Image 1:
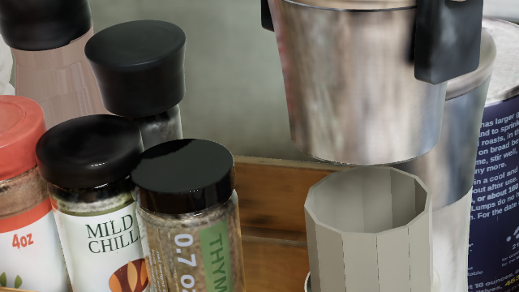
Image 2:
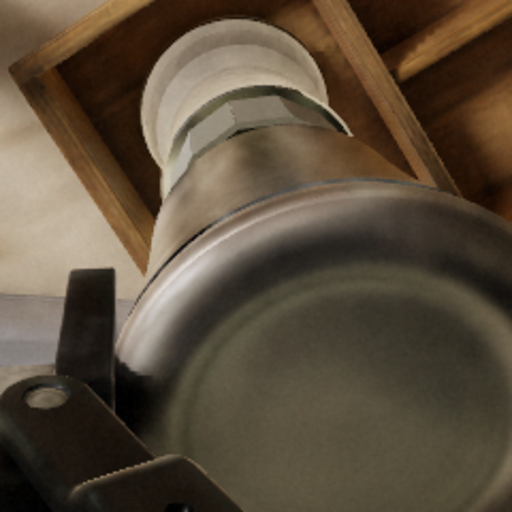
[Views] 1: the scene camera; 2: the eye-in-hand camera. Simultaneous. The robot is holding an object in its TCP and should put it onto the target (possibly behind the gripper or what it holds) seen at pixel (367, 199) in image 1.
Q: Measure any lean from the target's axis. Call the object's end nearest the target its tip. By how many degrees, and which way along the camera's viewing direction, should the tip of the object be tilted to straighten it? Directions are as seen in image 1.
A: 7.3° away from the camera

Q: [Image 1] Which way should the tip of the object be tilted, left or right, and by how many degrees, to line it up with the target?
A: Right, 3.0 degrees
